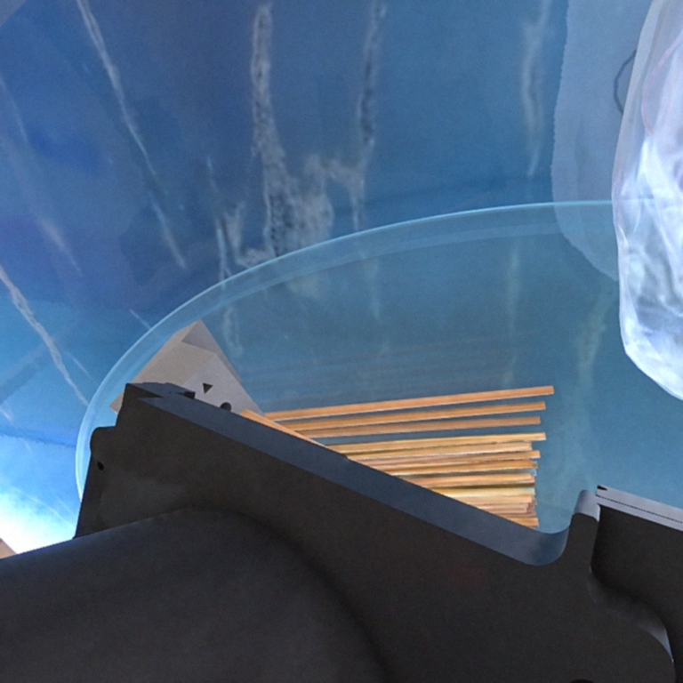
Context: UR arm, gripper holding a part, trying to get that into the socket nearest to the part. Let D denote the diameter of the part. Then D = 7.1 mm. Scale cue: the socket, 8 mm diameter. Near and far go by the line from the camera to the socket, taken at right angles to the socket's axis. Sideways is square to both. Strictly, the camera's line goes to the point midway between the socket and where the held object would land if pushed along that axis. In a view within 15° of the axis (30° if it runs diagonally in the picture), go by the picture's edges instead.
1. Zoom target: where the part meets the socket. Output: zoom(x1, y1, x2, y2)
zoom(190, 370, 290, 470)
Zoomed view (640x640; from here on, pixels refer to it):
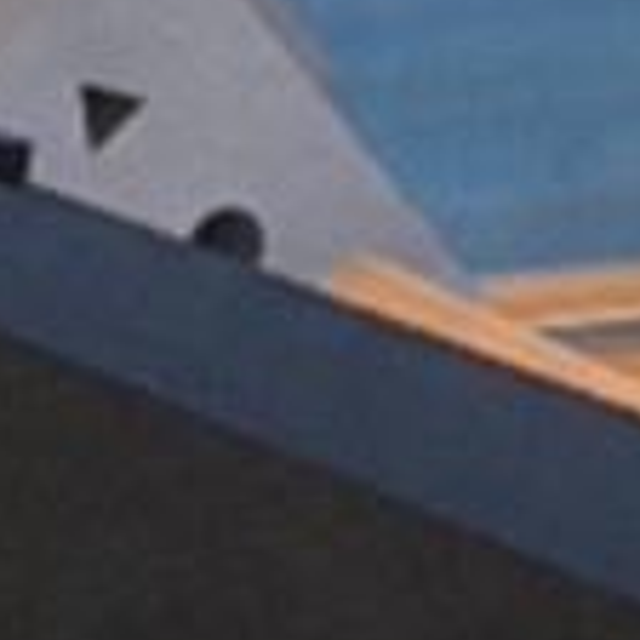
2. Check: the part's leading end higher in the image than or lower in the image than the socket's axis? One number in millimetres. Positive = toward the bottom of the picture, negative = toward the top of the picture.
-1.6
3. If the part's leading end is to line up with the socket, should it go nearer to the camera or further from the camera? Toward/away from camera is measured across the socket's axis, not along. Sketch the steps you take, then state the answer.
Leading end at [349, 290], socket at [224, 249]
Gap along the axis ≈ 15.1 mm
Pushed straight in, it lands at [259, 246]
Its miss has a component of 28.9 px further from the camera
Scale that way ≈ 9.09 px/mm
Offset = 28.9 / 9.09 = 3.2 mm
=> Nearer
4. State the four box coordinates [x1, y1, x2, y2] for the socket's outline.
[184, 206, 264, 292]
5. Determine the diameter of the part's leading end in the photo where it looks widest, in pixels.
84 px
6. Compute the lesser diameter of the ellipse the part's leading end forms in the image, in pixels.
65 px
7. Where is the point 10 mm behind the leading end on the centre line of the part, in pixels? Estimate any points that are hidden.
[413, 321]
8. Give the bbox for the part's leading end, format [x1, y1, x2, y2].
[314, 251, 384, 330]
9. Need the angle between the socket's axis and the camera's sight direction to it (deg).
35 degrees
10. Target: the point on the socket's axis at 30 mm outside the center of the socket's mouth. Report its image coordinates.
[411, 342]
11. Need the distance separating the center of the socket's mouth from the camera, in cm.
26.3 cm
